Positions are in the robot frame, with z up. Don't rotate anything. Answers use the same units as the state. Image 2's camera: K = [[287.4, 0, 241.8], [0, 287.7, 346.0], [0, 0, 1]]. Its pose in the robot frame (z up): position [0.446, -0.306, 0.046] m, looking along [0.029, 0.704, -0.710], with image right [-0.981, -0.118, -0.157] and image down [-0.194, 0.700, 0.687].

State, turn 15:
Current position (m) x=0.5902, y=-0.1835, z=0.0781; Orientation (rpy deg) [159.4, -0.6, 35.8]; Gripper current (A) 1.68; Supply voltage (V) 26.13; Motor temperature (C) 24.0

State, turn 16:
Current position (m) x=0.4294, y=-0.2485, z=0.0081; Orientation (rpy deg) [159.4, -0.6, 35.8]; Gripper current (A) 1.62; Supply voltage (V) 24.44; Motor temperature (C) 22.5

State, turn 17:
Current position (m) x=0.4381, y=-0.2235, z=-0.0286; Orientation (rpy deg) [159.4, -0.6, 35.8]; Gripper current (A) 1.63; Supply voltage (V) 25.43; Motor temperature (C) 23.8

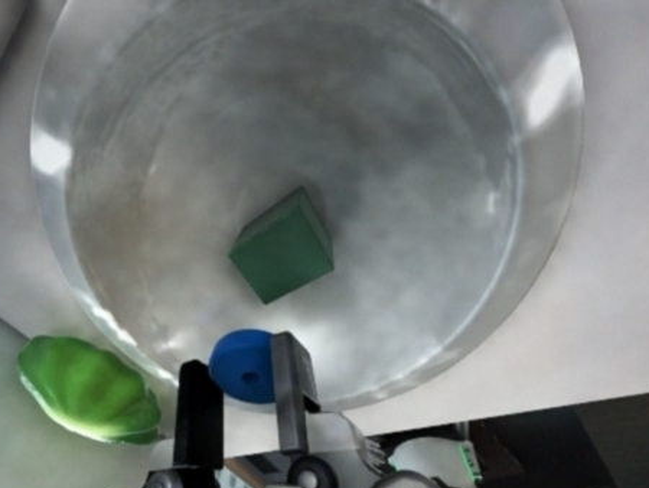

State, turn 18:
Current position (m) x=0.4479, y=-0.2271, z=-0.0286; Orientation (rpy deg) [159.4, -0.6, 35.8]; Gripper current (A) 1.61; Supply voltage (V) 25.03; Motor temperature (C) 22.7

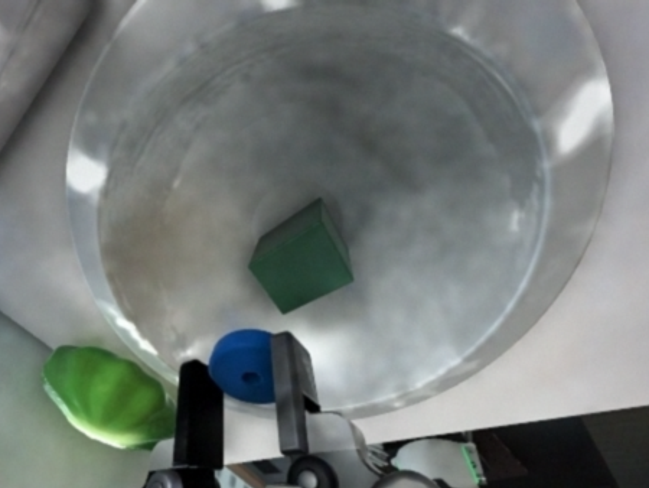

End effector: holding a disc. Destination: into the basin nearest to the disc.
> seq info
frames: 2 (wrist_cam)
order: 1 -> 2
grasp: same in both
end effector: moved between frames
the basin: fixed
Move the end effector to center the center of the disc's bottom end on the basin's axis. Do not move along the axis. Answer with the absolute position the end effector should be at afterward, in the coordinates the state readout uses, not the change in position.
x=0.4397, y=-0.2523, z=-0.0286
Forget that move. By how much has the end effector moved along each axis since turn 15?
x=-0.1423, y=-0.0436, z=-0.1067
